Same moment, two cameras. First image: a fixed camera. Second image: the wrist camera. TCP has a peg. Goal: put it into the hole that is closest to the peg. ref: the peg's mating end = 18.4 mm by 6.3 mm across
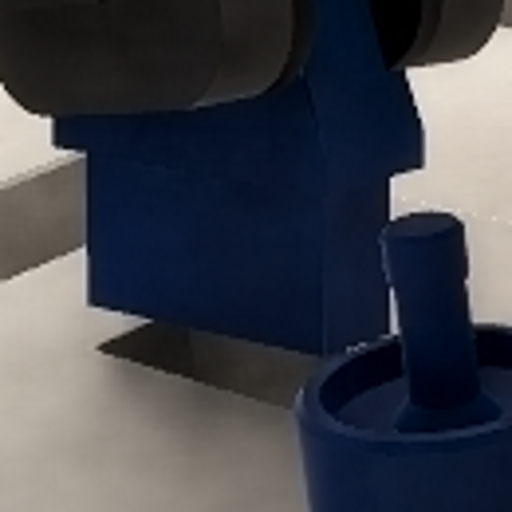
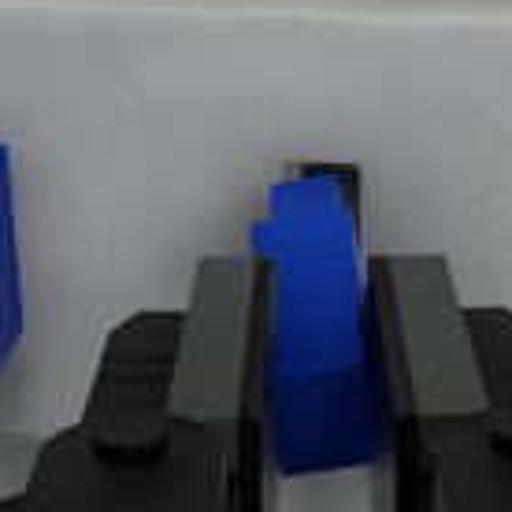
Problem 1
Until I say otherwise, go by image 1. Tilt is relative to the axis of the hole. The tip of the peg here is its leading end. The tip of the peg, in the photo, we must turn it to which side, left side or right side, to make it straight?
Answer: right
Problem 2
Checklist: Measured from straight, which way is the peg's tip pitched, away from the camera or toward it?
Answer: The tip is pitched 6° toward the camera.
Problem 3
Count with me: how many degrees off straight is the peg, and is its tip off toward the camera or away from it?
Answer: 6 degrees, toward the camera.
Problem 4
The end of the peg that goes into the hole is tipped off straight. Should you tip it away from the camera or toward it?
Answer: away
